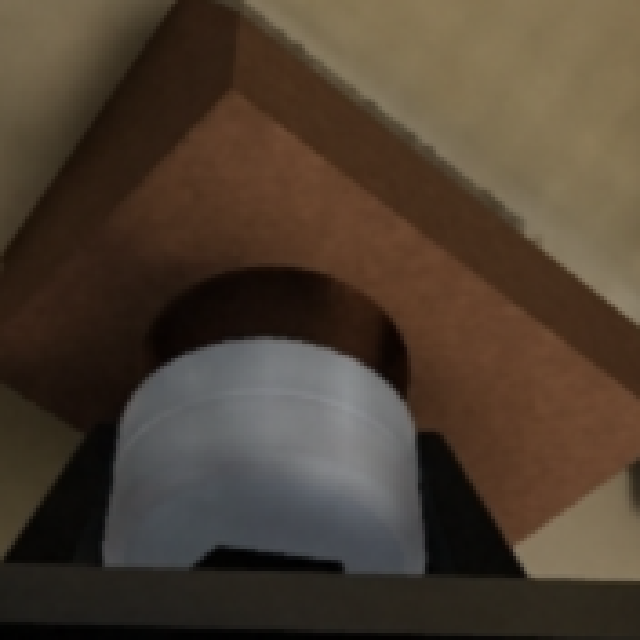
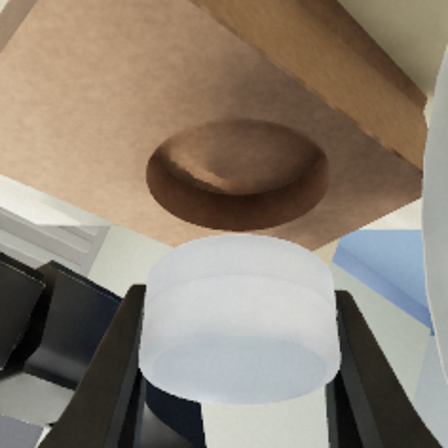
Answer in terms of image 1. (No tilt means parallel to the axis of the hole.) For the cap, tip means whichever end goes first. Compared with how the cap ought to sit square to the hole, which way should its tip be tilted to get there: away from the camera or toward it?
Away from the camera
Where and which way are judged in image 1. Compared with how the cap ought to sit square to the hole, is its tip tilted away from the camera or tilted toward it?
Toward it
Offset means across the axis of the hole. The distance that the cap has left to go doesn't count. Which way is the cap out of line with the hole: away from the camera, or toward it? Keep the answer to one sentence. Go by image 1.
It is out of line toward the camera.
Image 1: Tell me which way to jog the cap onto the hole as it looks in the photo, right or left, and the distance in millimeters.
Right, 0.7 millimeters
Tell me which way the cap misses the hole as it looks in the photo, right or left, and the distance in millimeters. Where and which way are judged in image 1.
Left, 0.7 millimeters
